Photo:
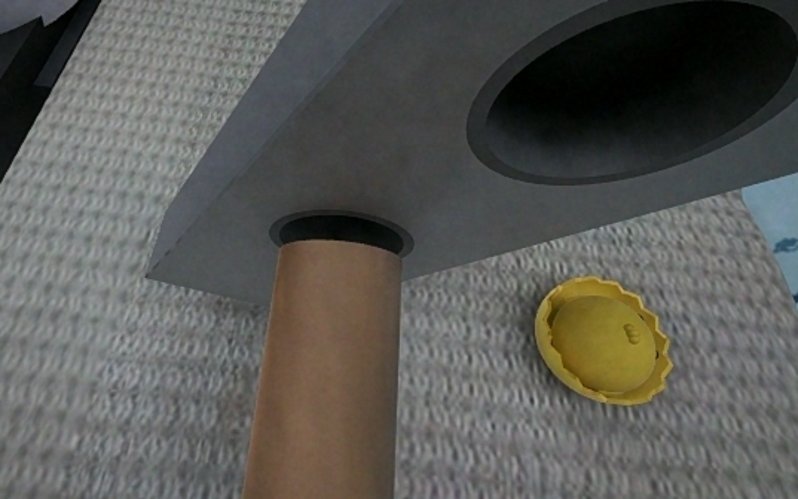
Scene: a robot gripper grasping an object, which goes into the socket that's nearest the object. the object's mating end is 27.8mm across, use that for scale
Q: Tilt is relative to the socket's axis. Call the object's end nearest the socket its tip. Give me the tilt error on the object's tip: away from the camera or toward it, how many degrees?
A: Toward the camera, 6°
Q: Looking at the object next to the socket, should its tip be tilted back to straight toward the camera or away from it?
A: Its tip should be tilted back away from the camera.
